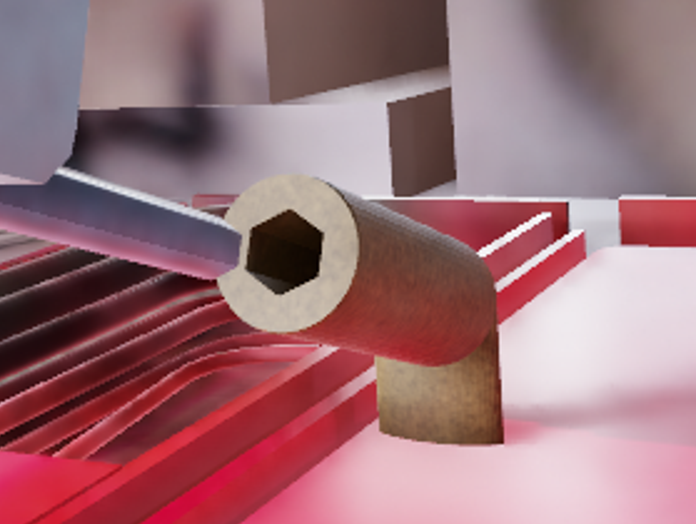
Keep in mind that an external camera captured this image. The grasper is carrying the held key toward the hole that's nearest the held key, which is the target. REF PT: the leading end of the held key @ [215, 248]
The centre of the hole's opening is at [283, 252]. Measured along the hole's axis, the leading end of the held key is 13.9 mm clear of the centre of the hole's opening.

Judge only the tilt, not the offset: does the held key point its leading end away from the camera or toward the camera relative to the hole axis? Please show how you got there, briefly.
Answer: If it were straight, the held key would be seen about 31° from end-on
It's seen about 29° from end-on
Its back end leans 31 - 29 = 2° toward the camera, so its leading end points away from the camera
So: away
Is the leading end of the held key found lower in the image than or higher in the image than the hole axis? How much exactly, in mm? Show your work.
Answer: Leading end at [215, 248], hole at [283, 252]
Gap along the axis ≈ 13.9 mm
Pushed straight in, it lands at [280, 268]
Its miss has a component of 16.8 px down in the image
Scale that way ≈ 9.45 px/mm
Offset = 16.8 / 9.45 = 1.8 mm
So: lower, 1.8 mm
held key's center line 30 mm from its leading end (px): [37, 197]
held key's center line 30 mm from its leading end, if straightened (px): [30, 192]
